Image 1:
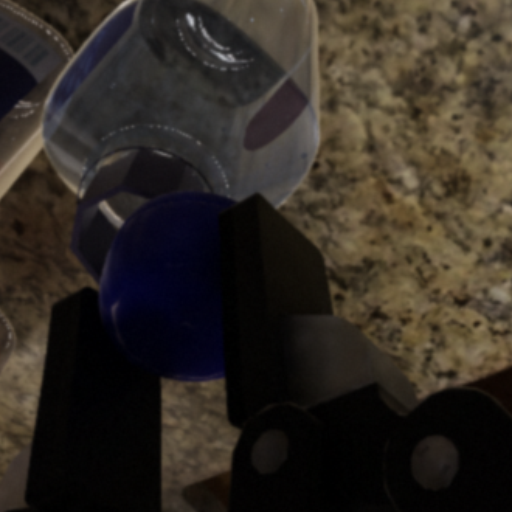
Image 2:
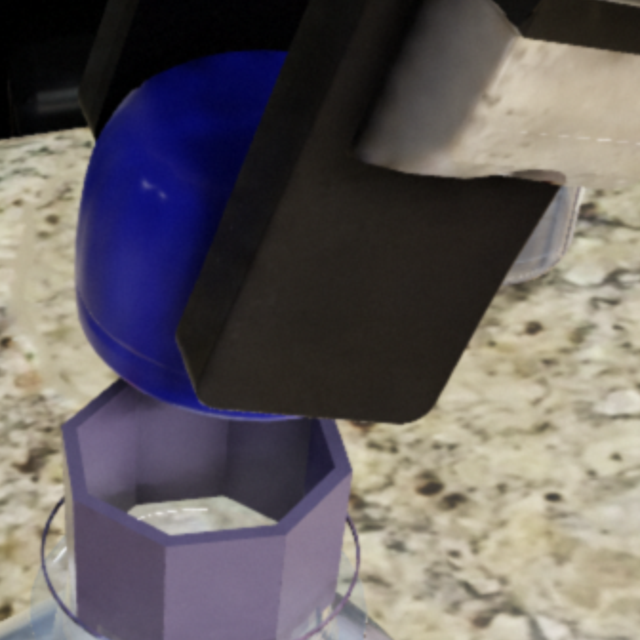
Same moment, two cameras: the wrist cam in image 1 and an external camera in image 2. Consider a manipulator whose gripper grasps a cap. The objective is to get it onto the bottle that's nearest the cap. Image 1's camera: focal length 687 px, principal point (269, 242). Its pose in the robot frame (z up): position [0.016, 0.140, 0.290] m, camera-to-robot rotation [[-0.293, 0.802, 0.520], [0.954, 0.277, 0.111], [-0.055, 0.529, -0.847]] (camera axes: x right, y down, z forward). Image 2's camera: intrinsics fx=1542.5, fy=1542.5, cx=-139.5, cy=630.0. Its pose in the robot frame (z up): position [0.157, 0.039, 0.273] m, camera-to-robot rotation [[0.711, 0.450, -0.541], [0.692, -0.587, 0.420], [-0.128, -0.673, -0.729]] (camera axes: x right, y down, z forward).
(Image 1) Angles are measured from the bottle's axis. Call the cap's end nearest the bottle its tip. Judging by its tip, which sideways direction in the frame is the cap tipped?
Left
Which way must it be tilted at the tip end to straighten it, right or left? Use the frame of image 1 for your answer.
right
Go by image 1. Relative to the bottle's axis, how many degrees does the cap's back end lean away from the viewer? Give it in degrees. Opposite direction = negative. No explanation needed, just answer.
4.6
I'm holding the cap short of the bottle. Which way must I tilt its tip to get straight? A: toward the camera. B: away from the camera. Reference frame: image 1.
B
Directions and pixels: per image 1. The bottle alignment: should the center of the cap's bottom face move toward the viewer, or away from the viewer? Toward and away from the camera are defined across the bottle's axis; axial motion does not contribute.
Away
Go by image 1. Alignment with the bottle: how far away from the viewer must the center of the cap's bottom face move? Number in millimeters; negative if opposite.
5
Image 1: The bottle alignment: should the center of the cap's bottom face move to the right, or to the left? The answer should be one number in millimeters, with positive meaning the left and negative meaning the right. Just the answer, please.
12
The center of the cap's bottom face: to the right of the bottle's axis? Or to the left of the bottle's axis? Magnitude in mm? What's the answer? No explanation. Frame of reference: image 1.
Right, 12 mm
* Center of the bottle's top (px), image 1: (134, 244)
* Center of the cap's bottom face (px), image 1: (199, 255)
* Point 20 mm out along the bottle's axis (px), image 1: (109, 306)
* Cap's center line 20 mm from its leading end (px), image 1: (184, 330)
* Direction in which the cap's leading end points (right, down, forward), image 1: [0.04, -0.60, 0.80]
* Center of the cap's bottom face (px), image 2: (240, 318)
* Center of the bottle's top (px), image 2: (201, 447)
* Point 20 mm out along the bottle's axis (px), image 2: (209, 262)
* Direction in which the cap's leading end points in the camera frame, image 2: [0.04, 0.65, 0.75]
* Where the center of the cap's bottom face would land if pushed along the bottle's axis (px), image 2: (238, 357)
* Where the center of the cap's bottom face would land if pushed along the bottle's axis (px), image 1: (202, 242)
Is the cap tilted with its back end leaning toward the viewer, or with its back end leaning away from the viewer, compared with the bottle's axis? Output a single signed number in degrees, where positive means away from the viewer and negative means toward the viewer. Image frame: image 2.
-0.8
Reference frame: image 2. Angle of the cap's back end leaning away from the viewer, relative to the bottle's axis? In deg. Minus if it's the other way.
-0.8
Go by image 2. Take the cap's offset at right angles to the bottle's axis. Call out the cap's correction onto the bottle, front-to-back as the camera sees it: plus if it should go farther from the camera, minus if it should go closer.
-13 mm
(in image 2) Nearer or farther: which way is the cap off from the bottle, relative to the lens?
Farther
